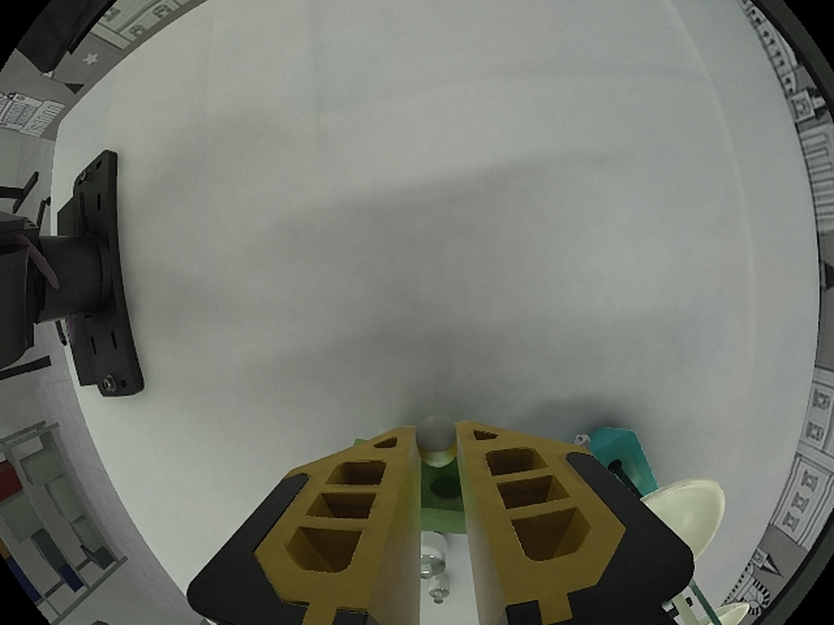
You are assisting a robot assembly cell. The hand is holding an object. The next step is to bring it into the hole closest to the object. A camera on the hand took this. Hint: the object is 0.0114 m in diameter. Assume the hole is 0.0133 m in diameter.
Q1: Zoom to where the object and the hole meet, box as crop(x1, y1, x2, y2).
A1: crop(370, 390, 510, 530)
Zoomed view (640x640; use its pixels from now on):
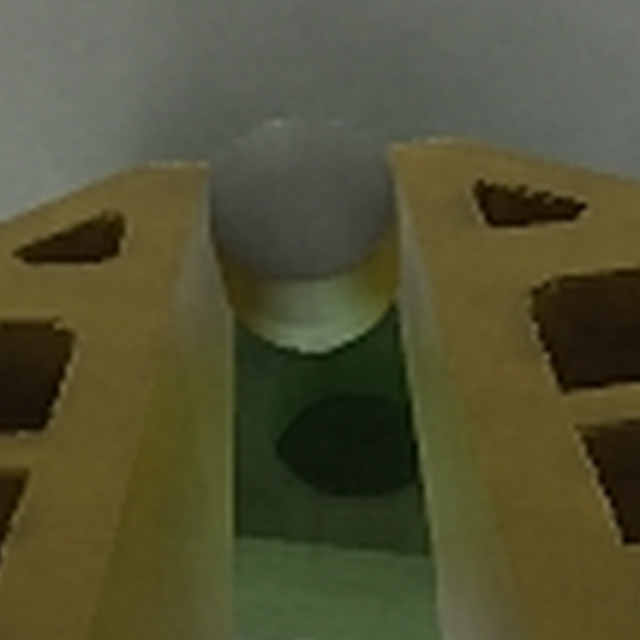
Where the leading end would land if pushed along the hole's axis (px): [319, 377]
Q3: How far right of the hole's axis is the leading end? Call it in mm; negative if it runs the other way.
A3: -3.0
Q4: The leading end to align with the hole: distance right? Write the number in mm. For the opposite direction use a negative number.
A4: 3.0
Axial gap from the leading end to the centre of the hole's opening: 9.1 mm
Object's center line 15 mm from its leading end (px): [305, 226]
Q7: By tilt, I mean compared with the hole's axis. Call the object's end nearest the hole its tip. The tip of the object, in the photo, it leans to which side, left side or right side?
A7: right
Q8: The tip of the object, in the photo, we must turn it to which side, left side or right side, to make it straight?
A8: left
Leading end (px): [318, 324]
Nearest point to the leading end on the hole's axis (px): [361, 363]
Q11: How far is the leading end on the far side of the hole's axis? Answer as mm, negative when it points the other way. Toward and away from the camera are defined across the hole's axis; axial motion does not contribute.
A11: 3.0
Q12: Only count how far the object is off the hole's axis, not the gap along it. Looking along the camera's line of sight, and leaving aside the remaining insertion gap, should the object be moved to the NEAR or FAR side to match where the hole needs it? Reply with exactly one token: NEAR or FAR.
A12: NEAR
